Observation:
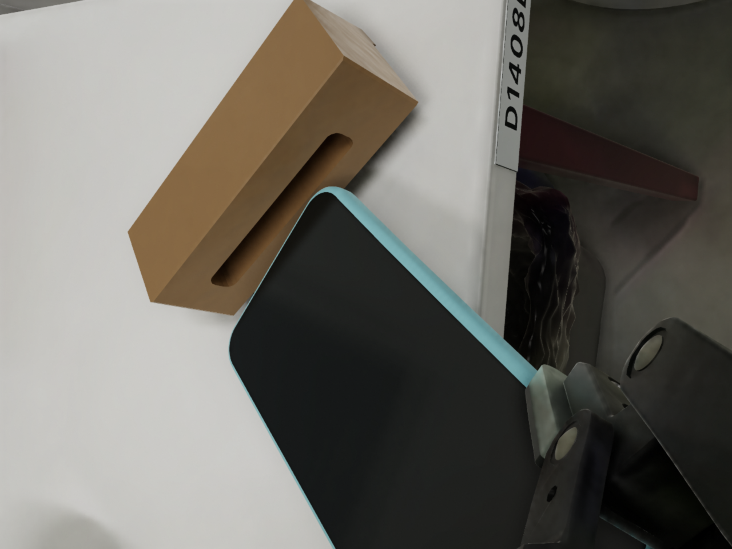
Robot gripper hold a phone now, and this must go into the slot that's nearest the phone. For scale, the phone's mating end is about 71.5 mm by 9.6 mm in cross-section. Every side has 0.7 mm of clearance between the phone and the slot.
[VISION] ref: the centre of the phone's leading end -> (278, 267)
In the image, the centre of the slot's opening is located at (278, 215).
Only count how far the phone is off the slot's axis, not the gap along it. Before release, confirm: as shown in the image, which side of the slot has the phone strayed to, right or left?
Left
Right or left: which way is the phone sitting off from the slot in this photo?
left
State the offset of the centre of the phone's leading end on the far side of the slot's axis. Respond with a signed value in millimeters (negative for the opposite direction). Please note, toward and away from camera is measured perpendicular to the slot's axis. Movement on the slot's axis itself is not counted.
6.6
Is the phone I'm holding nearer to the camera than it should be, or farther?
It's farther than it should be.
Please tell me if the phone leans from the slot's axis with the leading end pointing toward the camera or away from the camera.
away
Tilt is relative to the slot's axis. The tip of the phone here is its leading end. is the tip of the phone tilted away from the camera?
yes
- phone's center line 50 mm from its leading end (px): (348, 360)
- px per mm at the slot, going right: 3.0
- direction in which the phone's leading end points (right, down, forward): [-0.49, -0.54, 0.69]
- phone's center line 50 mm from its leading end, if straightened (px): (337, 389)
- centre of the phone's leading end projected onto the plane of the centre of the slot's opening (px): (263, 236)
